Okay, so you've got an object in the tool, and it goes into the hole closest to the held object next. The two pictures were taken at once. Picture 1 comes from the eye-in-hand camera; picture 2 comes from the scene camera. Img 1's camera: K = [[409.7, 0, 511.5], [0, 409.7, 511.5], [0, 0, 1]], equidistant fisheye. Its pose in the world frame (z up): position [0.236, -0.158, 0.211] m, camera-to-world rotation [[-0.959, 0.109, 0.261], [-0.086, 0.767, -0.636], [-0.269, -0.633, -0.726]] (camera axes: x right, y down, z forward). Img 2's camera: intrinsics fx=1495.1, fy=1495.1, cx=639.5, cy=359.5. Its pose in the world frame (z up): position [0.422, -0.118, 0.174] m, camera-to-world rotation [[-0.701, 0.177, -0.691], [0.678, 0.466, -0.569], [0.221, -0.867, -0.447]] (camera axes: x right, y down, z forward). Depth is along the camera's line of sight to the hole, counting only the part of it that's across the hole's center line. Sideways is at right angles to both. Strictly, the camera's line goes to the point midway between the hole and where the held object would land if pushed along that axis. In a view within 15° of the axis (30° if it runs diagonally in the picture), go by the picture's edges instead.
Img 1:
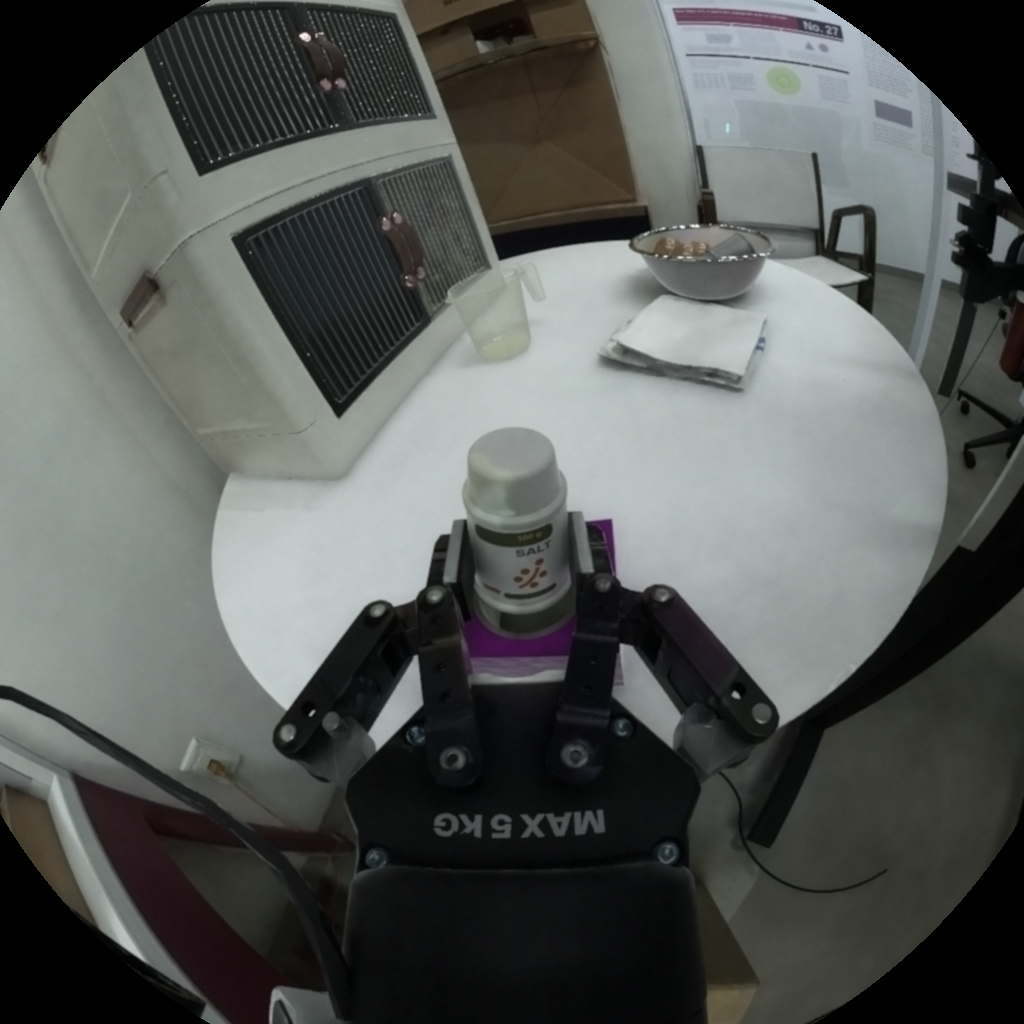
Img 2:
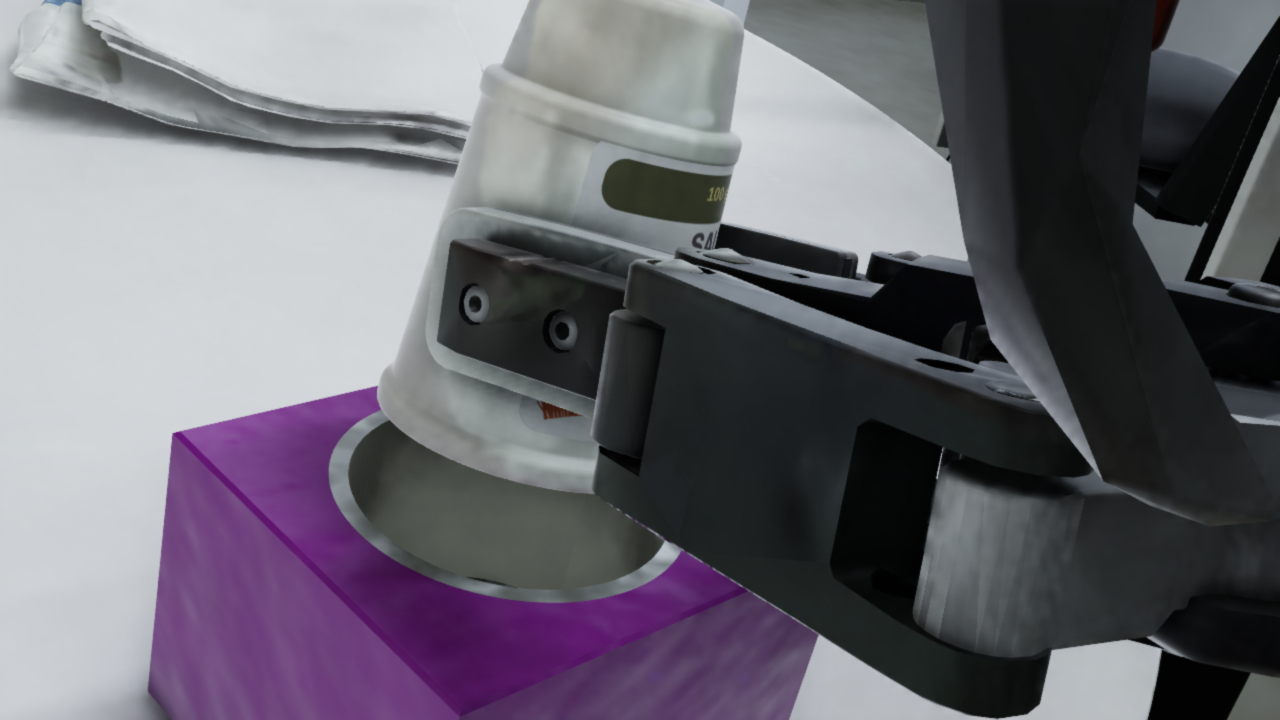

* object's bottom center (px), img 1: [522, 573]
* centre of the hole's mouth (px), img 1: [527, 584]
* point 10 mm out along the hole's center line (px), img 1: [522, 573]
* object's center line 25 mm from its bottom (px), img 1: [519, 534]
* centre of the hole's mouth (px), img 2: [511, 489]
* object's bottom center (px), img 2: [522, 434]
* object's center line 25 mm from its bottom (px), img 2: [563, 276]
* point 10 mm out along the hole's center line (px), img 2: [523, 434]
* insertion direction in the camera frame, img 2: [-0.22, 0.87, 0.45]
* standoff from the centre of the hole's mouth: 9.7 mm
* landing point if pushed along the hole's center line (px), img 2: [510, 487]
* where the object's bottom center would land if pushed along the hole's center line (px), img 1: [528, 583]

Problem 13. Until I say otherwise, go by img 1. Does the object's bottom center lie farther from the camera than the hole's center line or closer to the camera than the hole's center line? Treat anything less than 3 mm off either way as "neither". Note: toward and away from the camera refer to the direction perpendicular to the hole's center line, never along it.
neither

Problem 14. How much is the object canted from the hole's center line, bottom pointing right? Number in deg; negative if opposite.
-12

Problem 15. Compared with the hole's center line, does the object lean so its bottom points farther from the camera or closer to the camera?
closer
